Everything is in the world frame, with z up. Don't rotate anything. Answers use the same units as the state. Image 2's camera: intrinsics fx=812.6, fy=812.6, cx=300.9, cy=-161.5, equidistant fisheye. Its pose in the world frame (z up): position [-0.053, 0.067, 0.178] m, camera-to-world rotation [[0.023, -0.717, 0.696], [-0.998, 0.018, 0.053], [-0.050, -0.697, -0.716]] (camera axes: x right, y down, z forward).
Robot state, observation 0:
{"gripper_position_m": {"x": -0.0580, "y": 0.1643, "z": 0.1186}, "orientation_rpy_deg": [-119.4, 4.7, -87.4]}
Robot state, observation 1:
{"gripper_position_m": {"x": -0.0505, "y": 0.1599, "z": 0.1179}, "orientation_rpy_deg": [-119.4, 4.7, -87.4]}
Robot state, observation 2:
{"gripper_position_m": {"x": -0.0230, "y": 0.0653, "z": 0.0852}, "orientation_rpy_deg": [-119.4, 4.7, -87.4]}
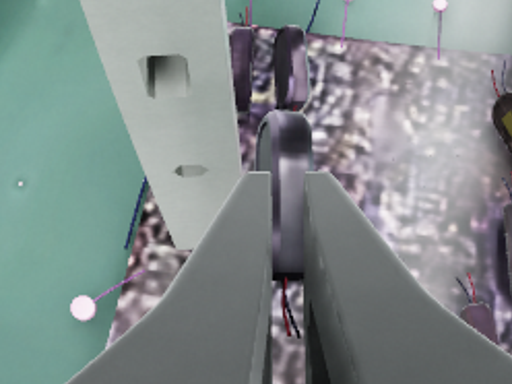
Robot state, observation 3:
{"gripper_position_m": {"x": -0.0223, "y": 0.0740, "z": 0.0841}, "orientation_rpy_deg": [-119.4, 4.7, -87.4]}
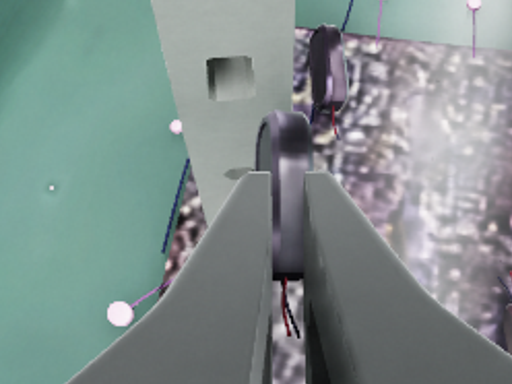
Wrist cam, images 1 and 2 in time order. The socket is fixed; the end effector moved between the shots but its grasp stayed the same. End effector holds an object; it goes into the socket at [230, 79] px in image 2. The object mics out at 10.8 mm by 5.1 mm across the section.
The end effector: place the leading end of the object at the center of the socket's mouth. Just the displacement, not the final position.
{"x": 0.0040, "y": 0.0067, "z": 0.0019}
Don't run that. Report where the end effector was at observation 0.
{"x": -0.0580, "y": 0.1643, "z": 0.1186}
